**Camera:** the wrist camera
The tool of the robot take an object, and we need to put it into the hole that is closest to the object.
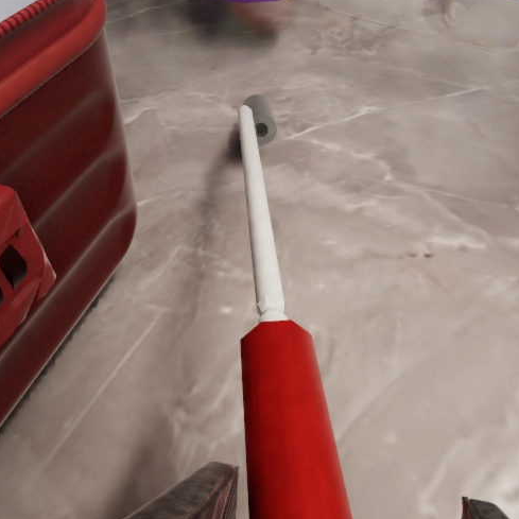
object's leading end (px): [244, 106]
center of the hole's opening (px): [260, 130]
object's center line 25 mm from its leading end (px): [246, 126]
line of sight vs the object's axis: 18°
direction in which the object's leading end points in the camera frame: [-0.11, -0.47, 0.88]
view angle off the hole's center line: 18°
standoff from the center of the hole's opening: 3.3 mm
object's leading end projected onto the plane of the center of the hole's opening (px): [243, 105]
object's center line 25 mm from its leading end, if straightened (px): [246, 123]
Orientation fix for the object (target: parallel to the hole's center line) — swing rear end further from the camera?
no
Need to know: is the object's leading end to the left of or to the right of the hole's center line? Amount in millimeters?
left, 5.7 mm
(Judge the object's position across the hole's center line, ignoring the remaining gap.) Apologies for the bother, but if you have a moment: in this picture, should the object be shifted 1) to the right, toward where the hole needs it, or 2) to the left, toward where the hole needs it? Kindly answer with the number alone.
1
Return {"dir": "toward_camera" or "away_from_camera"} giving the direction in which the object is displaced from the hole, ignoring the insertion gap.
{"dir": "toward_camera"}
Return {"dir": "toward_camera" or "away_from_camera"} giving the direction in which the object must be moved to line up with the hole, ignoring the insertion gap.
{"dir": "away_from_camera"}
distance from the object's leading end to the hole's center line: 14.2 mm
